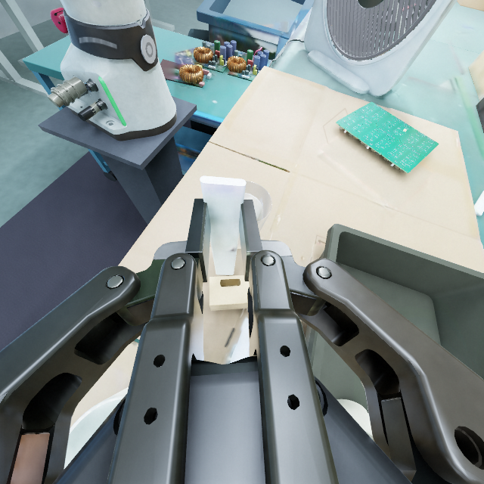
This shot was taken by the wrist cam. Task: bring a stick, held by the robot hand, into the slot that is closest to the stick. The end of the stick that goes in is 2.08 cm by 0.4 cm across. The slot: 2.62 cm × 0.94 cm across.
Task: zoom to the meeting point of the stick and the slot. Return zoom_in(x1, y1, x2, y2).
zoom_in(160, 230, 260, 330)
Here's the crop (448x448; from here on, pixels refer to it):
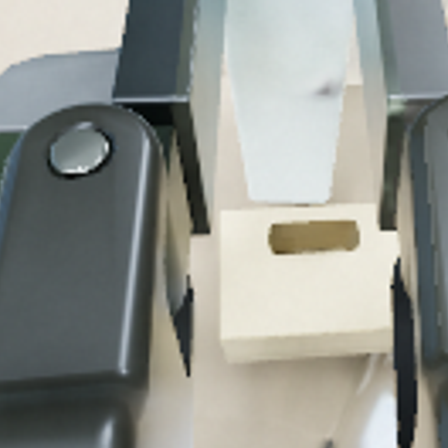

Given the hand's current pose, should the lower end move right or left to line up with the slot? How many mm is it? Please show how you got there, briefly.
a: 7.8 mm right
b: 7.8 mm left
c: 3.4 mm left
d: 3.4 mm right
Lower end at (289, 194), slot at (314, 236)
Gap along the axis ≈ 28.4 mm
Pushed straight in, it lands at (287, 223)
Its miss has a component of 27.3 px left
Scale that way ≈ 3.51 px/mm
Offset = 27.3 / 3.51 = 7.8 mm
=> a

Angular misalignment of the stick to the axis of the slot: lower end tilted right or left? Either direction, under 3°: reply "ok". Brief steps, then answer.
Lower end at (289, 194)
50 mm back along its center line: (290, 128)
If it were straight, that would be at (294, 125)
The difference has a component of 3.6 px left
At about 4.93 px/mm, that's 3.6 / 4.93 = 0.7 mm
Its top leans asin(0.7 / 50) = 1° that way, so its lower end points right
=> ok

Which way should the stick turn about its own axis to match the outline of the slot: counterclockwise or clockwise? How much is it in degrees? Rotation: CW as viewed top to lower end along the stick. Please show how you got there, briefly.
Across its lower end, its midline runs from (249, 194) to (328, 194)
Matched to the slot, that would run from (249, 196) to (328, 192)
So it's rolled about 3° clockwise
=> Counterclockwise, 3°

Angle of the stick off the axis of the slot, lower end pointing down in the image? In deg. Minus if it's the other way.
-1

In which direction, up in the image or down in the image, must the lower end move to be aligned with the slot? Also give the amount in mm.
Down, 3.8 mm

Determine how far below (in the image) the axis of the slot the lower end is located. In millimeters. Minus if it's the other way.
-3.8

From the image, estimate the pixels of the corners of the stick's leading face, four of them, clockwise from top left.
(250, 187), (328, 187), (329, 202), (249, 202)

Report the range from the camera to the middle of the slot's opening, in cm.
25.0 cm
